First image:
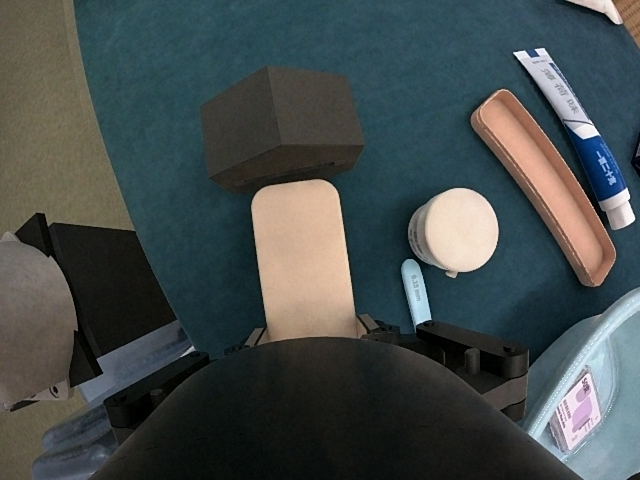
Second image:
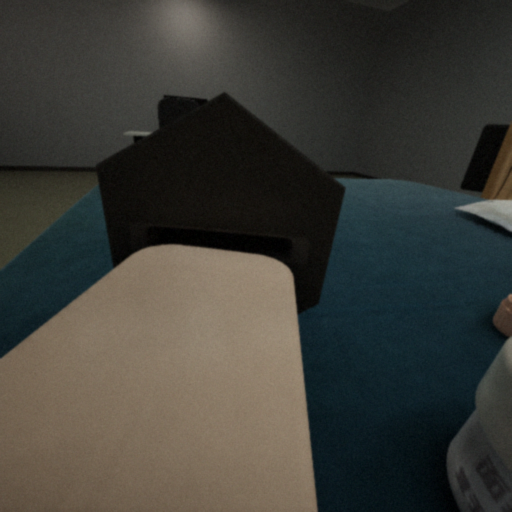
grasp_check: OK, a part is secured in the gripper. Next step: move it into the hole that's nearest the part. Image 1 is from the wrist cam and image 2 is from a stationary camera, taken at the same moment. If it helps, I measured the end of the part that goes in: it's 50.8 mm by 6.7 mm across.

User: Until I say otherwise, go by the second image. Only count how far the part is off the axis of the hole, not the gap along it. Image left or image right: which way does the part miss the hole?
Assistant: Image right

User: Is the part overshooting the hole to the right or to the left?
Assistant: right

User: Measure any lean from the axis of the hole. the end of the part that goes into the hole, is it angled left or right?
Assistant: right

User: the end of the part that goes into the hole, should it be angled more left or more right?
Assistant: left

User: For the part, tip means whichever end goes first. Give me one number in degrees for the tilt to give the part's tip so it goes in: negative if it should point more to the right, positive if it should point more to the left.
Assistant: +4°

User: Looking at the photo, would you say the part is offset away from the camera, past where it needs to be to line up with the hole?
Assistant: Yes

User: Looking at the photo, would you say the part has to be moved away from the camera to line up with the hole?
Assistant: No

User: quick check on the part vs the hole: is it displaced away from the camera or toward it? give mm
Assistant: away from the camera, 2.2 mm
